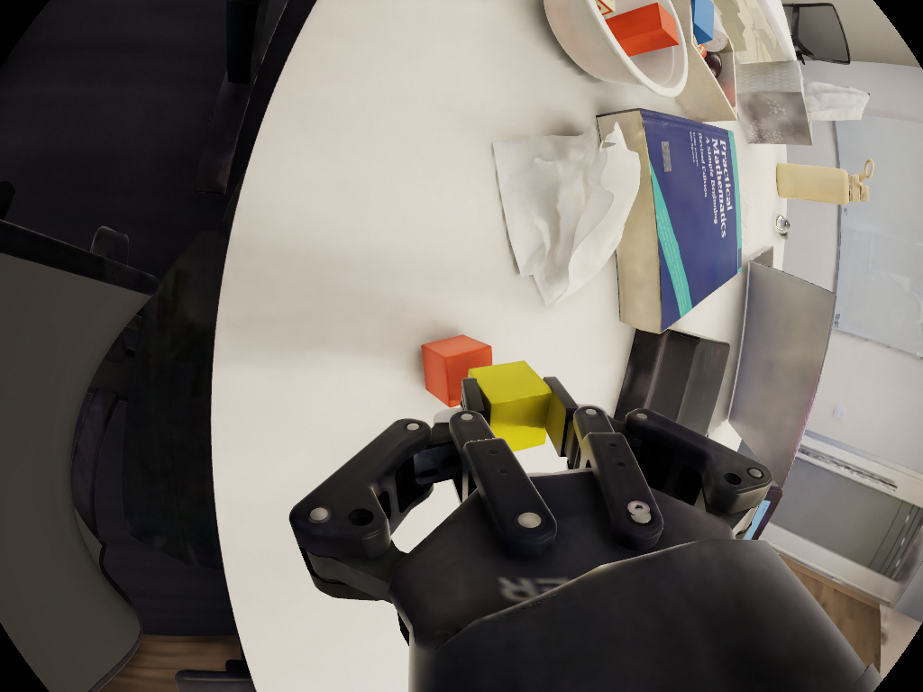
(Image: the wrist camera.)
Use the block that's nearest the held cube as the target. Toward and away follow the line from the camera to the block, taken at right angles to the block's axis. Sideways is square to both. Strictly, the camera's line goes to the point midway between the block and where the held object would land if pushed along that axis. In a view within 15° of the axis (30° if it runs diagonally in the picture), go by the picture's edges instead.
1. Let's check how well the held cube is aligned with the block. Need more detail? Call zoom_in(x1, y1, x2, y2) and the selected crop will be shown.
zoom_in(390, 300, 550, 460)
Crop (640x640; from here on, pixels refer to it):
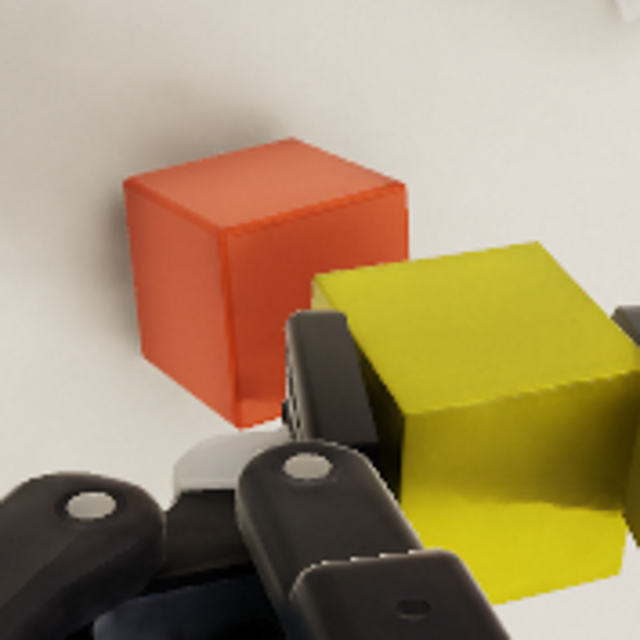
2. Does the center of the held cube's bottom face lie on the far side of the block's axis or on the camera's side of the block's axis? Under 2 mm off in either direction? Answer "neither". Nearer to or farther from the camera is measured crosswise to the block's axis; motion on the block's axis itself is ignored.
neither
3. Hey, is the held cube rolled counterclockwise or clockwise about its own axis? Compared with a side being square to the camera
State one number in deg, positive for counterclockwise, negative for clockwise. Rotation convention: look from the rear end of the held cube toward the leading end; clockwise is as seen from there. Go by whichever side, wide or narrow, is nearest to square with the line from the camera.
-31
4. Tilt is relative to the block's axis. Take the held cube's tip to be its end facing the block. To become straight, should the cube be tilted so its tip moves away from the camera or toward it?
It should be tilted so its tip moves toward the camera.
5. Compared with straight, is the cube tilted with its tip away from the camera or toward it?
It's tilted with its tip away from the camera.
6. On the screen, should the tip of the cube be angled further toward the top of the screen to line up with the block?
No
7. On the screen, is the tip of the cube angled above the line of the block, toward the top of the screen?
Yes
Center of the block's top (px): (326, 308)
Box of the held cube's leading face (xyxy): [308, 238, 538, 478]
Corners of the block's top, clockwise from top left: (222, 232), (411, 180), (418, 374), (239, 437)
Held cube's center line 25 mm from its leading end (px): (504, 477)
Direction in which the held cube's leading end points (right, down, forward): [-0.29, -0.43, 0.86]
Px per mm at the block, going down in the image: 7.4
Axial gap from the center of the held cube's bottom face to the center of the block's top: 21.3 mm
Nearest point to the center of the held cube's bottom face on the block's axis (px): (421, 360)
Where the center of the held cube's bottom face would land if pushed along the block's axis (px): (327, 308)
